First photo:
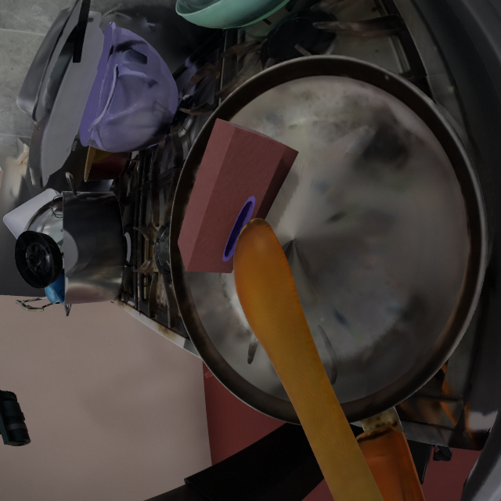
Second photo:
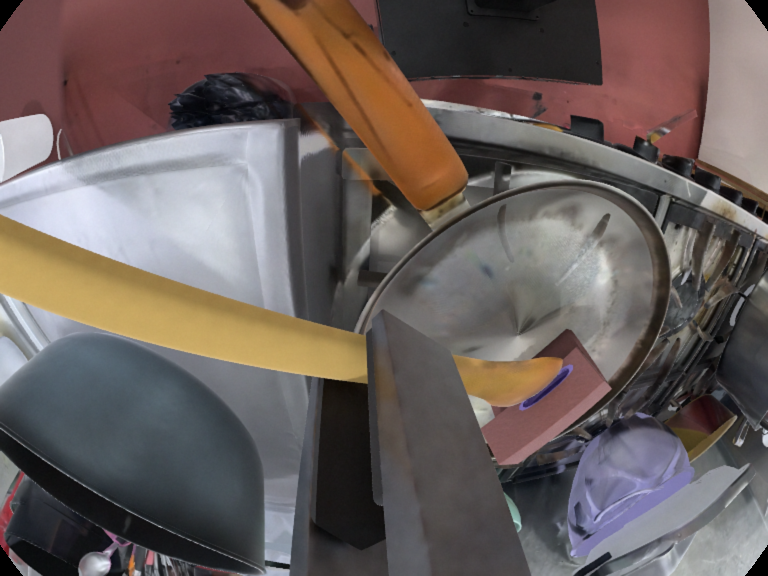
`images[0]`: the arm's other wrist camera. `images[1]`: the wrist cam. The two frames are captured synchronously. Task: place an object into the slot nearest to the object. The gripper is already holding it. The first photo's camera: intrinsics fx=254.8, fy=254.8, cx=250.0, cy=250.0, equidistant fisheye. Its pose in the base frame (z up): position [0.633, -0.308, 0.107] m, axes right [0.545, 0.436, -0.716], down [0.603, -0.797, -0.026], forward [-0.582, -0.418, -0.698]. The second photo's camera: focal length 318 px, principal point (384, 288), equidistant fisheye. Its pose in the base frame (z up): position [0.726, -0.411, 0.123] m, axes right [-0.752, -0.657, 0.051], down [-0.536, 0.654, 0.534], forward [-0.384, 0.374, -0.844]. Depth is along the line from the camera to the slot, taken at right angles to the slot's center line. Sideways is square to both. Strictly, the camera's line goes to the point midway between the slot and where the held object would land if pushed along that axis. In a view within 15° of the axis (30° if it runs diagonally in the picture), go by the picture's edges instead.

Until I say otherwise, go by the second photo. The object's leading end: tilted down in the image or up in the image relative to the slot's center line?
Up
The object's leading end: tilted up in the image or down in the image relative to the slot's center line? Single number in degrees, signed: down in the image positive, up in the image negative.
-6
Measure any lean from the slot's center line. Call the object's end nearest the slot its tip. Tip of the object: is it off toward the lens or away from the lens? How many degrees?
Away from the lens, 8°
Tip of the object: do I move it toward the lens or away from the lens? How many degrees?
Toward the lens, 8°
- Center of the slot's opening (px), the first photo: (238, 230)
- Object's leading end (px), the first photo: (240, 235)
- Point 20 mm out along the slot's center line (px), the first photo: (250, 249)
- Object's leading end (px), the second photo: (545, 384)
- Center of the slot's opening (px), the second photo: (545, 388)
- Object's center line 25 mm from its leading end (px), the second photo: (535, 383)
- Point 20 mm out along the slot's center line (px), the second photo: (535, 383)
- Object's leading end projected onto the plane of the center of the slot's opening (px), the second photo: (546, 385)
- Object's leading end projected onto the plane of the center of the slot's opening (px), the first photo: (238, 233)
